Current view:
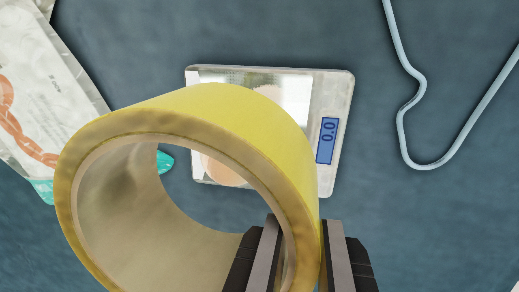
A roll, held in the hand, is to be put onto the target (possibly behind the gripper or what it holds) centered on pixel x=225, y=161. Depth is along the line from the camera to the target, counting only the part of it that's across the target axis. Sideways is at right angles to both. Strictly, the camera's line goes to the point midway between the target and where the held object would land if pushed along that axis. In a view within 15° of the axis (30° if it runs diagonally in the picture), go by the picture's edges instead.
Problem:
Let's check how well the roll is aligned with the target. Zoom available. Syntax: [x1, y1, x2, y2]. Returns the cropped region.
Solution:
[60, 2, 350, 292]
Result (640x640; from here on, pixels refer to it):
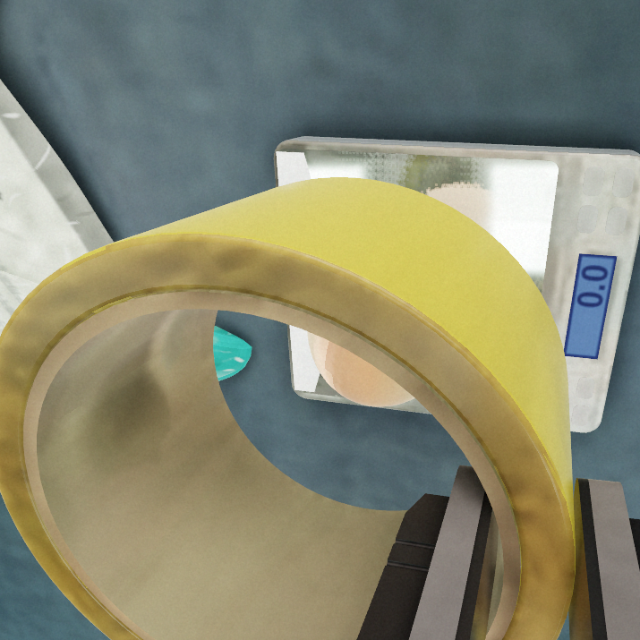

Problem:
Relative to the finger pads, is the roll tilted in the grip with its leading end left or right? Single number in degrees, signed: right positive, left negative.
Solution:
0

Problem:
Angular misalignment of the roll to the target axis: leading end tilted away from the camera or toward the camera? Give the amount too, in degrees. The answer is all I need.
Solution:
away, 1 degree

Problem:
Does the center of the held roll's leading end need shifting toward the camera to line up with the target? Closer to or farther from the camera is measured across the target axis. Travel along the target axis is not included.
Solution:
no

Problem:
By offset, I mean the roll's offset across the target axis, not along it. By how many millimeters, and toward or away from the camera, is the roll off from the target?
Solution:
2.6 mm toward the camera.

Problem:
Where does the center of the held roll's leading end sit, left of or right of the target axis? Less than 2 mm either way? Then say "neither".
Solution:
right

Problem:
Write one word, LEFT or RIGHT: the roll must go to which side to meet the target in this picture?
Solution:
LEFT

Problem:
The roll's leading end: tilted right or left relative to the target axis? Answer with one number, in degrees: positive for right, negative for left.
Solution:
+1

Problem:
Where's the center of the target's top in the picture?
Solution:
(364, 352)

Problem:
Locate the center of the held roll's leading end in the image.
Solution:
(360, 383)

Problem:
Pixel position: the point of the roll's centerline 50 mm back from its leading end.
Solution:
(263, 528)

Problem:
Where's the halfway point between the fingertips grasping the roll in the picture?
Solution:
(533, 547)

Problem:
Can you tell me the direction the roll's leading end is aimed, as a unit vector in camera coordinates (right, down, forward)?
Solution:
[0.19, -0.38, 0.90]

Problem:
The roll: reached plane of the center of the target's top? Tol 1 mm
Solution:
no

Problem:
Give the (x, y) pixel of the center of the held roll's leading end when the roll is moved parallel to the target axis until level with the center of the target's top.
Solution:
(379, 353)
